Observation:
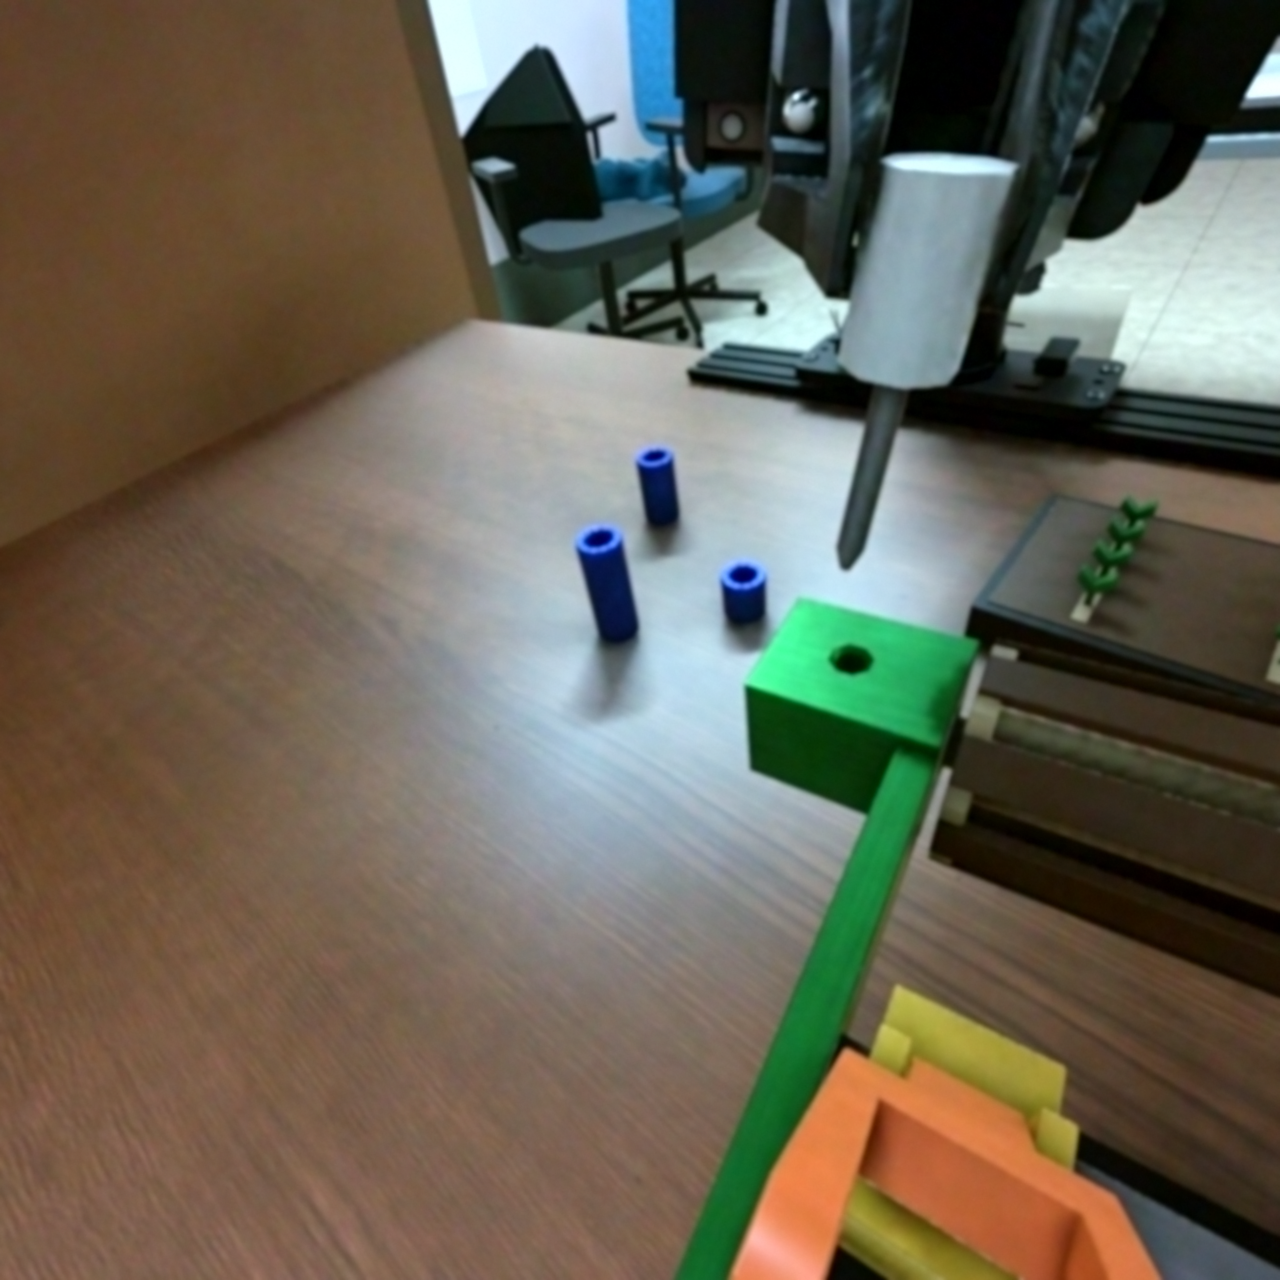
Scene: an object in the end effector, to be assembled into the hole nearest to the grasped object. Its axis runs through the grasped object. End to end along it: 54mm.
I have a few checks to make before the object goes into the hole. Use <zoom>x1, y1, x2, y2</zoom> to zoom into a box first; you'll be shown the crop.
<zoom>530, 260, 1020, 750</zoom>
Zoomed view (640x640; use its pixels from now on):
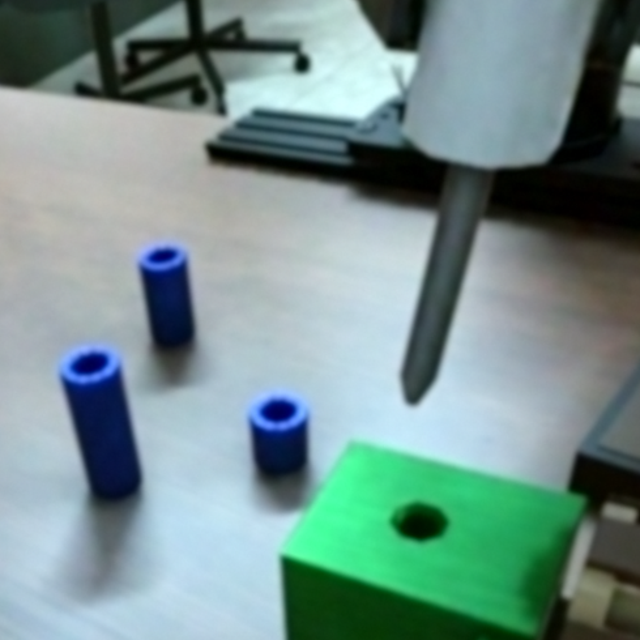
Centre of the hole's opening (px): [419, 521]
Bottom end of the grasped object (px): [411, 404]
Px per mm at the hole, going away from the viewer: 4.8
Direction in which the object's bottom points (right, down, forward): [-0.01, 0.75, 0.66]
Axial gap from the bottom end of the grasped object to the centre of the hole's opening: 26.2 mm
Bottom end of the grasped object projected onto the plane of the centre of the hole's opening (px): [401, 549]
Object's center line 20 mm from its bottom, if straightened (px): [421, 257]
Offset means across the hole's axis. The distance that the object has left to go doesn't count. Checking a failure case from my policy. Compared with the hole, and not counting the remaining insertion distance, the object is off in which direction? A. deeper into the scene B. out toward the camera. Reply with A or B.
B
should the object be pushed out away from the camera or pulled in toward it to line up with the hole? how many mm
pushed out away from the camera, 5.8 mm
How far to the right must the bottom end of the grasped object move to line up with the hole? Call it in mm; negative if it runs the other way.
2.2
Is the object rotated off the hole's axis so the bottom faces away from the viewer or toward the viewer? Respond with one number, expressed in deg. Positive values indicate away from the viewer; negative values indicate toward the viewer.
-4
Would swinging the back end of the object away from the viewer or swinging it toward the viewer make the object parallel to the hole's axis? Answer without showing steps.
Toward
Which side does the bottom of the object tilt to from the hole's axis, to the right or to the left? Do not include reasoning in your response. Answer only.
Left
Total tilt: 9 degrees
